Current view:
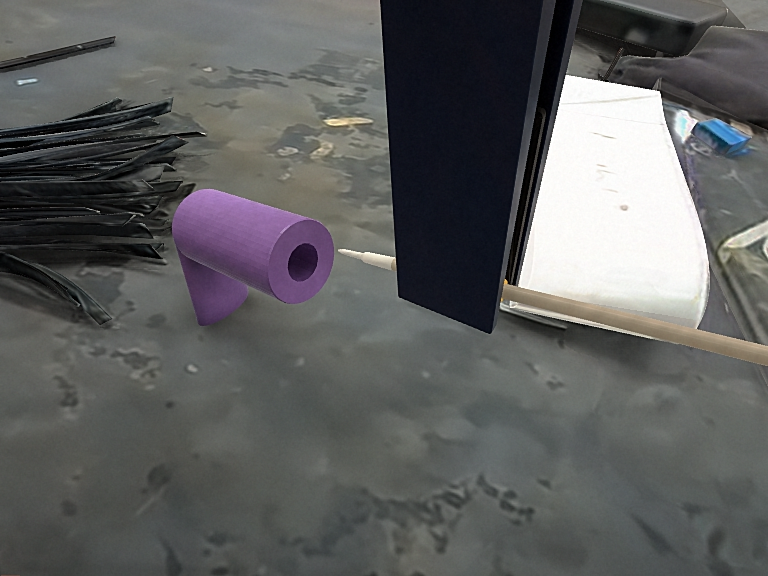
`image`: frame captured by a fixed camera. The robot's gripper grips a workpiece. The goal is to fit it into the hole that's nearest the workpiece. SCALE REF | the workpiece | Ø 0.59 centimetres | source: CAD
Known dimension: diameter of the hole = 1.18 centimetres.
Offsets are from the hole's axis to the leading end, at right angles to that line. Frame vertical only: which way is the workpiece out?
Toward the top
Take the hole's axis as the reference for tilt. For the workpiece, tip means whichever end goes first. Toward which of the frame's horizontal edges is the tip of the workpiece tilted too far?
Toward the bottom edge
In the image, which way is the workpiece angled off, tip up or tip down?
Tip down
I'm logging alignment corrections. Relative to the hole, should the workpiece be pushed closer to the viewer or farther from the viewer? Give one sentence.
It should be pushed closer to the viewer.
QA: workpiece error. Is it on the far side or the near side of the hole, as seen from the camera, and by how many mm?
Far side, 6.2 mm
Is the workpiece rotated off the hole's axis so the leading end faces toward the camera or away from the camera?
toward
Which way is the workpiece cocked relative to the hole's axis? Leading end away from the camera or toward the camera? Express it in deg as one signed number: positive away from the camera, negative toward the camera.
-5
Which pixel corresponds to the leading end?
(338, 250)
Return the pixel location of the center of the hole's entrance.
(303, 262)
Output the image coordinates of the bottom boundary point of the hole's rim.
(296, 281)
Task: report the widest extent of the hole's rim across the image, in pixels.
40 px
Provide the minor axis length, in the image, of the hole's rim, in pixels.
28 px
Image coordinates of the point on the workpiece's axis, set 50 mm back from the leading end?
(495, 289)
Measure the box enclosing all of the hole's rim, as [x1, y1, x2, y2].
[287, 243, 317, 281]
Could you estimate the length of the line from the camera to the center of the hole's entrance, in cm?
14.8 cm
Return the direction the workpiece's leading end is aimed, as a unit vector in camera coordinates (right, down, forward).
[-0.84, -0.23, 0.50]
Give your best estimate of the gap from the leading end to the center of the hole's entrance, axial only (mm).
6.0 mm
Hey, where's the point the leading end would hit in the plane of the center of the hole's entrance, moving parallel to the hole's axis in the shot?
(324, 245)
